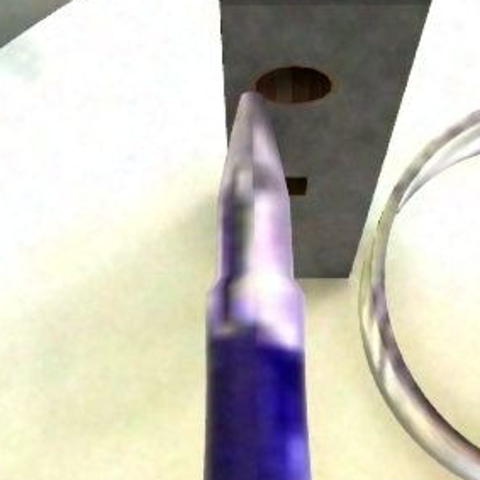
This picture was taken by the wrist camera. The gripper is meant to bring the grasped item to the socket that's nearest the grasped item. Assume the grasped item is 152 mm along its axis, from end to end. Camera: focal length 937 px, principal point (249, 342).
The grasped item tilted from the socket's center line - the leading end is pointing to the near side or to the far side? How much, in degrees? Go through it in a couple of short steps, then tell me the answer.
If it were straight, the grasped item would be seen about 60° from end-on
It's seen about 65° from end-on
Its back end leans 65 - 60 = 5° to the far side, so its leading end points to the near side
Final answer: Near side, 5°

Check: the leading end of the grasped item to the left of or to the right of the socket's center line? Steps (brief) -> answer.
Leading end at (252, 95), socket at (293, 86)
Gap along the axis ≈ 3.5 mm
Pushed straight in, it lands at (251, 71)
Its miss has a component of 41.4 px left
Scale that way ≈ 7.69 px/mm
Offset = 41.4 / 7.69 = 5.4 mm
Final answer: Left

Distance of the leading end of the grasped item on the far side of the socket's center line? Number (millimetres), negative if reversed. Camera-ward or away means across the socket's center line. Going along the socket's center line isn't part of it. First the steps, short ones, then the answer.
Leading end at (252, 95), socket at (293, 86)
Gap along the axis ≈ 3.5 mm
Pushed straight in, it lands at (251, 71)
Its miss has a component of 16.3 px to the near side
Scale that way ≈ 4.14 px/mm
Offset = 16.3 / 4.14 = 3.9 mm
Final answer: -3.9

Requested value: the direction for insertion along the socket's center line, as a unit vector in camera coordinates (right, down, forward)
[0.00, -0.96, 0.27]

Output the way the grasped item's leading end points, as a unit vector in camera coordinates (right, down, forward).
[-0.02, -0.98, 0.18]

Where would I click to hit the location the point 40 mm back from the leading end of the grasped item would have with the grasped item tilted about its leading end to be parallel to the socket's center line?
(253, 404)
